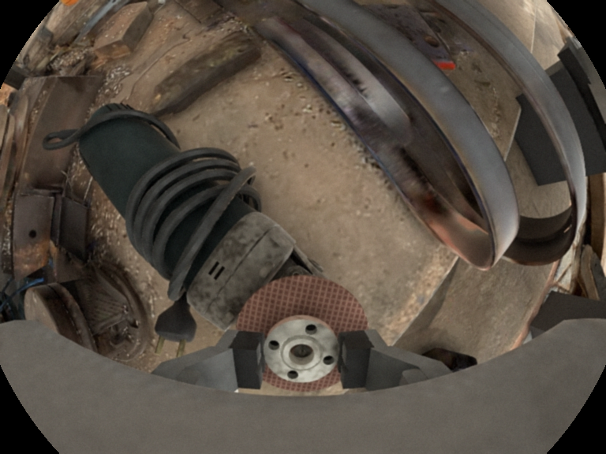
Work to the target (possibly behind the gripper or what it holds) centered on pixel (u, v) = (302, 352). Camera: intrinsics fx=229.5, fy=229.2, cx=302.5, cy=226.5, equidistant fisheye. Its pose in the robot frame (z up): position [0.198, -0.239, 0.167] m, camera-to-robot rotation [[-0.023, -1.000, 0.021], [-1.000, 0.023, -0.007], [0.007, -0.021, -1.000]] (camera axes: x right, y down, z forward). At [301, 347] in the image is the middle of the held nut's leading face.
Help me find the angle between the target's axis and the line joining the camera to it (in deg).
30°
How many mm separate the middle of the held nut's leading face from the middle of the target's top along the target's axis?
1.6 mm
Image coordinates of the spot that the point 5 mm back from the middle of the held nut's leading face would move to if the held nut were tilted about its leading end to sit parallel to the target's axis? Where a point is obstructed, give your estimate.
[301, 353]
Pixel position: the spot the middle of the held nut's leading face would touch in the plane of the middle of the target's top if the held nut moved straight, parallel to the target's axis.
[301, 345]
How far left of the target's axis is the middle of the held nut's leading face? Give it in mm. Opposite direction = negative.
0.4
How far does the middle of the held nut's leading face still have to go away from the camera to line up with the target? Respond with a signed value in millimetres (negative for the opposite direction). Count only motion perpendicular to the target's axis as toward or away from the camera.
3.3
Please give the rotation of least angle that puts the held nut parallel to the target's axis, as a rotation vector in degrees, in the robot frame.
[0, 0, 0]
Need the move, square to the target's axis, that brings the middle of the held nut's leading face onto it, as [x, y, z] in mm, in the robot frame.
[-3.3, -0.3, 0.0]
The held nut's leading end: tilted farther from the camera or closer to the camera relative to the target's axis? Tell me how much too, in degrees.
0°
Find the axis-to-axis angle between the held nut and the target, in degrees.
0°
